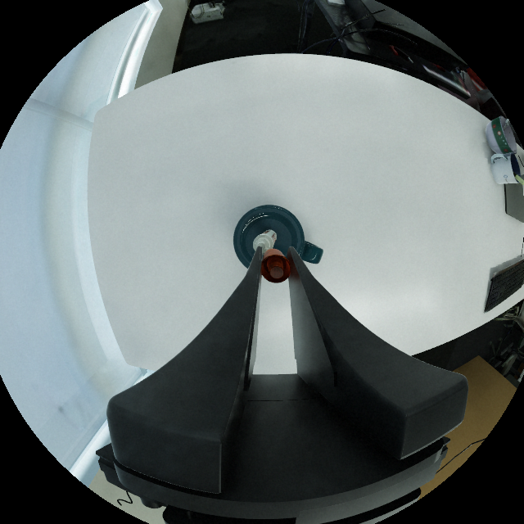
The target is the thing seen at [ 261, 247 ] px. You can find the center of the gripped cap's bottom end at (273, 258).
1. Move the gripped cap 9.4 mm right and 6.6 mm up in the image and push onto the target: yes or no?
No. That move goes the wrong way. Swing the gripped cap's tail end 8.6° up in the image, pivoting on its leading end. Move the gripped cap 9.4 mm left and 6.6 mm up in the image. Then slide it straight on.
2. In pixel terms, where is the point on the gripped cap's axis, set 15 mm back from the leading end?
(273, 266)
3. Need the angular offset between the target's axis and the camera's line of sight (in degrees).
7.9
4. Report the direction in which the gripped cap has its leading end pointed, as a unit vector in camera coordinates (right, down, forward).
[0.04, -0.34, 0.94]
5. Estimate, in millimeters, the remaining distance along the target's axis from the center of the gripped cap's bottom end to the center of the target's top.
Can't tell exactly when looking along the axis: roughly 7 to 23 mm. A side view would help.
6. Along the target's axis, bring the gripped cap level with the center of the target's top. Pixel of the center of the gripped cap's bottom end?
(273, 255)
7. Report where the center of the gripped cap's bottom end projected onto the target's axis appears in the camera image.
(260, 249)
